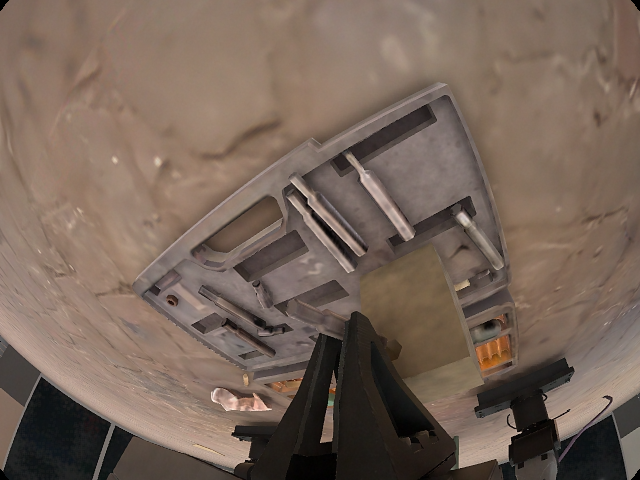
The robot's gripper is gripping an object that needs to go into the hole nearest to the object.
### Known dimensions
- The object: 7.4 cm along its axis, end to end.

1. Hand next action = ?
Tilt the object's rear end 11° up in the image and 11° away from the camera, pivoting on its leading end. Shift the object 7 mm toward the camera. Then guide it straight in.
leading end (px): (380, 342)
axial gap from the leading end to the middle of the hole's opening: 3 mm
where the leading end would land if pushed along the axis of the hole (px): (383, 345)
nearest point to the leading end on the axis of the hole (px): (387, 348)
